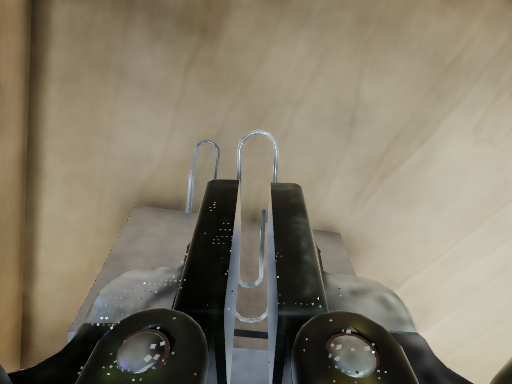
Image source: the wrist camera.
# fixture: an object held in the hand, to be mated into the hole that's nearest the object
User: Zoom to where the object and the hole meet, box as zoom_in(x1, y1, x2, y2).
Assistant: zoom_in(130, 150, 360, 380)
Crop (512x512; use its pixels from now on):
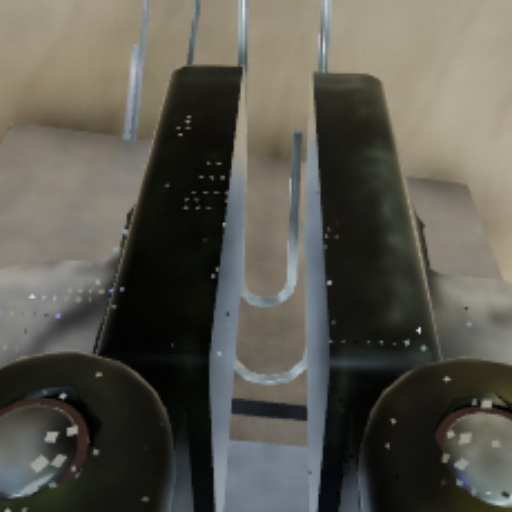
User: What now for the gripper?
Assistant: Tilt the object's back end 11 degrees to the right and 12 degrees nearer to the camera, pivoting on its leading end. Shift the object 2.3 mm further from the camera. Then slide it straight in.
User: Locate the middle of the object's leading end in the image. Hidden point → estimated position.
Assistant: x=268, y=384
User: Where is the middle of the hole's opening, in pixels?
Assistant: x=264, y=409
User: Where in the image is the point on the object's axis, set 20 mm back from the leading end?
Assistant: x=272, y=227
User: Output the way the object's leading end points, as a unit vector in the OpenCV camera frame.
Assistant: [-0.03, 0.96, 0.28]
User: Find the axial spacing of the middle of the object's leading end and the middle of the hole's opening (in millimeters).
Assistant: 7.3
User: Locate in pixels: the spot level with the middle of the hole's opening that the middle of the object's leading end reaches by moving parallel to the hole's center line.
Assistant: x=258, y=424
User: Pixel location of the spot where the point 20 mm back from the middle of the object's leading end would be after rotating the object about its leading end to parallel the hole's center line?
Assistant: x=301, y=256
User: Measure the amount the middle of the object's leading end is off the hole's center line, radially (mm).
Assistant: 2.3
